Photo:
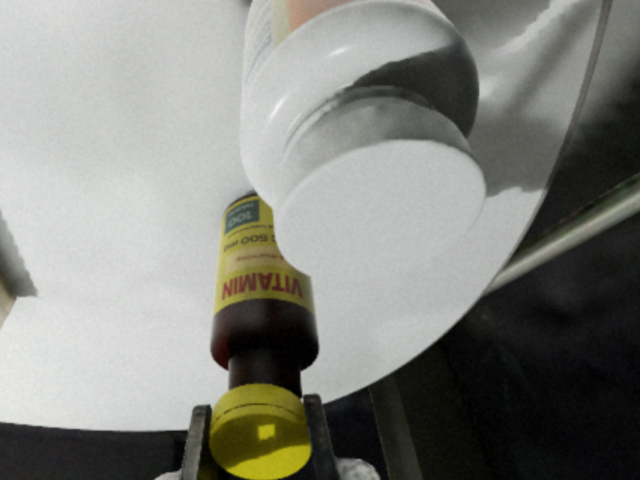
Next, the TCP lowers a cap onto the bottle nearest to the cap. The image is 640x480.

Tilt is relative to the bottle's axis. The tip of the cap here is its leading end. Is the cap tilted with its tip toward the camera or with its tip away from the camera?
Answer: It's tilted 26.1° with its tip away from the camera.
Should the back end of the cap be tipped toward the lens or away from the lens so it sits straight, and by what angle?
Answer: Away from the lens, 26.1°
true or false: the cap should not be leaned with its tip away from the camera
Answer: true
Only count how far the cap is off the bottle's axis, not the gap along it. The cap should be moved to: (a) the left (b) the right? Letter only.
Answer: b
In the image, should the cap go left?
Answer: No
